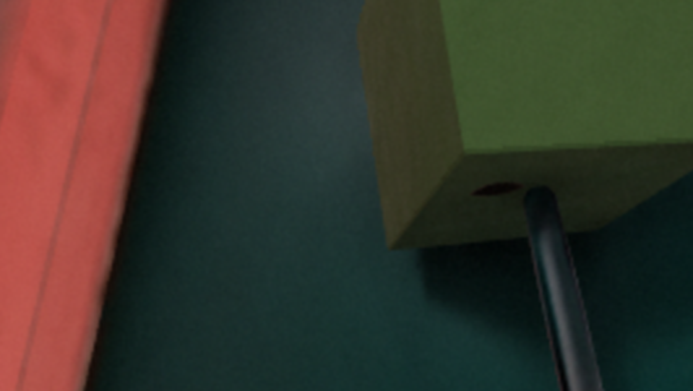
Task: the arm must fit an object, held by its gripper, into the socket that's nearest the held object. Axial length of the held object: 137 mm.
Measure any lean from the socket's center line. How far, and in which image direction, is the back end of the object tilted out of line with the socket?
2.2° to the right
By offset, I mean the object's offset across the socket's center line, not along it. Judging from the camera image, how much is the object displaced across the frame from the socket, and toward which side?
6.3 mm toward the right
